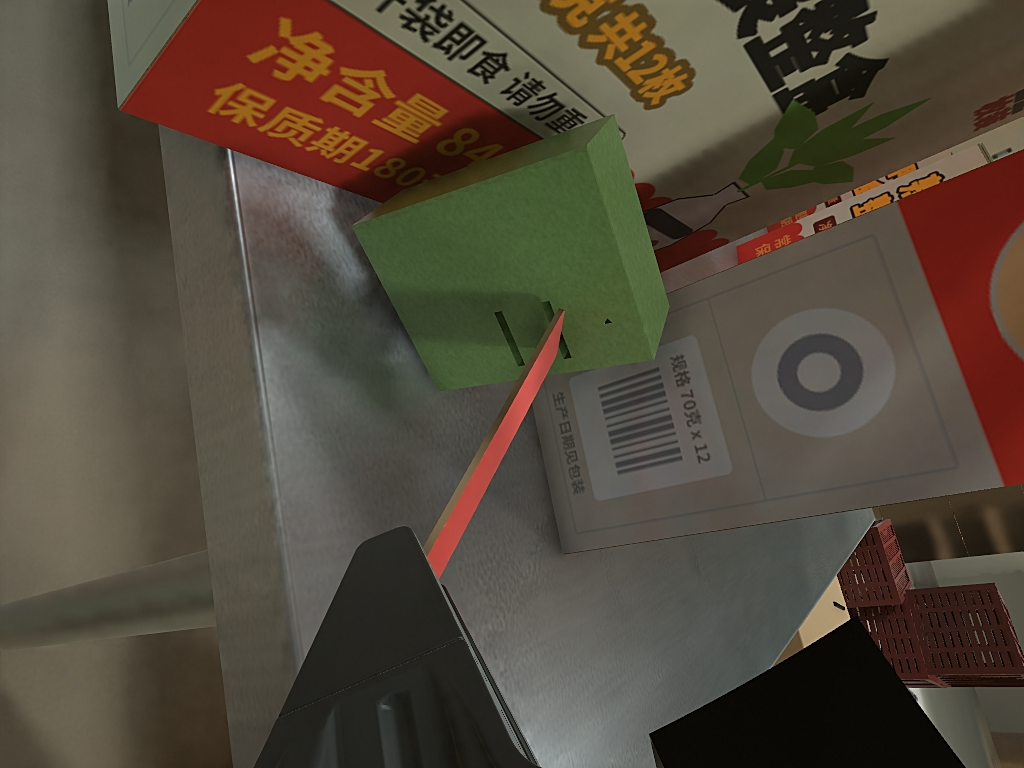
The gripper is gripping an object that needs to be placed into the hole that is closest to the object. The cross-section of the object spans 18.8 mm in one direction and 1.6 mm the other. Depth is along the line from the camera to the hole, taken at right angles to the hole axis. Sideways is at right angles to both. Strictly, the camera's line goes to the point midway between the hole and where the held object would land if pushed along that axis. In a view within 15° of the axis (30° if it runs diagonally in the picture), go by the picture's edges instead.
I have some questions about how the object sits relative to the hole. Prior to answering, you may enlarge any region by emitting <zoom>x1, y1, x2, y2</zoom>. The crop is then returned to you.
<zoom>380, 230, 670, 520</zoom>
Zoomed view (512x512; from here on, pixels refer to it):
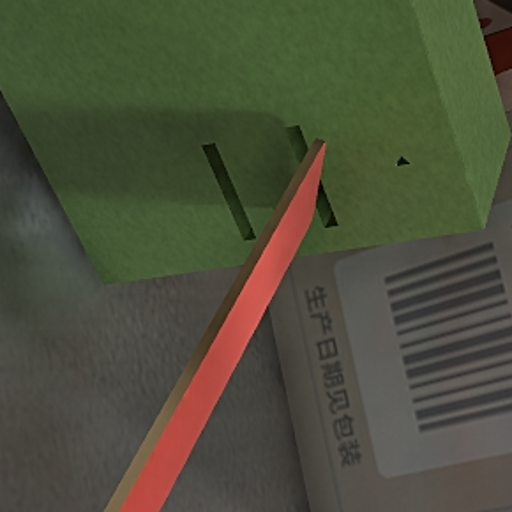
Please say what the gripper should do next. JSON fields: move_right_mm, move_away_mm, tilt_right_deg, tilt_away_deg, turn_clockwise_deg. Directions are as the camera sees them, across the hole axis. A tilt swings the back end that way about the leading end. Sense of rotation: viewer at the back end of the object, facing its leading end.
{"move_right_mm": -0.5, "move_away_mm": 3.0, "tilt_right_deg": 0, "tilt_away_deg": -10, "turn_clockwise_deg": -31}
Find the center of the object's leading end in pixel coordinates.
(314, 178)
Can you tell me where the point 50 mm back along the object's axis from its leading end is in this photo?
(188, 411)
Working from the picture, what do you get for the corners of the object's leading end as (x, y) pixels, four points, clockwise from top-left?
(317, 134), (327, 137), (312, 219), (303, 216)
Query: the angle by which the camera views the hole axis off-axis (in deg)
35°
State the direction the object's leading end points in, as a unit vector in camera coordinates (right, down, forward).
[0.39, -0.68, 0.63]
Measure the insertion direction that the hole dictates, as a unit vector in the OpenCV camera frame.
[0.33, -0.57, 0.75]
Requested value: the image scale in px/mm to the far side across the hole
4.9
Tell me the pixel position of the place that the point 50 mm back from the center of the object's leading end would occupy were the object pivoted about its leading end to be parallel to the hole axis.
(207, 377)
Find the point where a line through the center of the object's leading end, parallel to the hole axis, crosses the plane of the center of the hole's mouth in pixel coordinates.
(321, 166)
